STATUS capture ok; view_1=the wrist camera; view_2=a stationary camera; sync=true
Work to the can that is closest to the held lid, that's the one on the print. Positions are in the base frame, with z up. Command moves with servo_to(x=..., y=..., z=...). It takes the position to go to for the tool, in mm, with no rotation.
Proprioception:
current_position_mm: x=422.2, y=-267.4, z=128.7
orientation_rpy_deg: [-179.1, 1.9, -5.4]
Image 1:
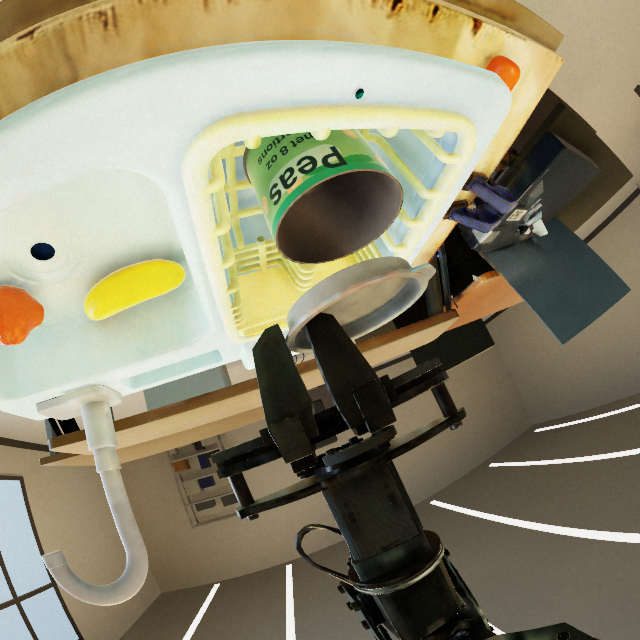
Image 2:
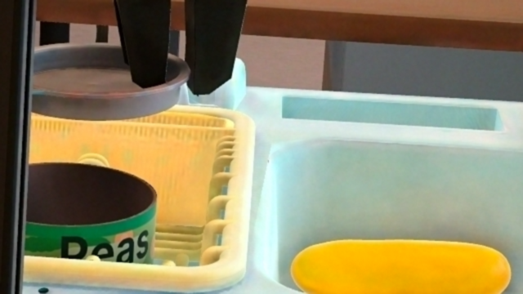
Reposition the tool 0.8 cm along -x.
servo_to(x=414.2, y=-267.4, z=128.7)
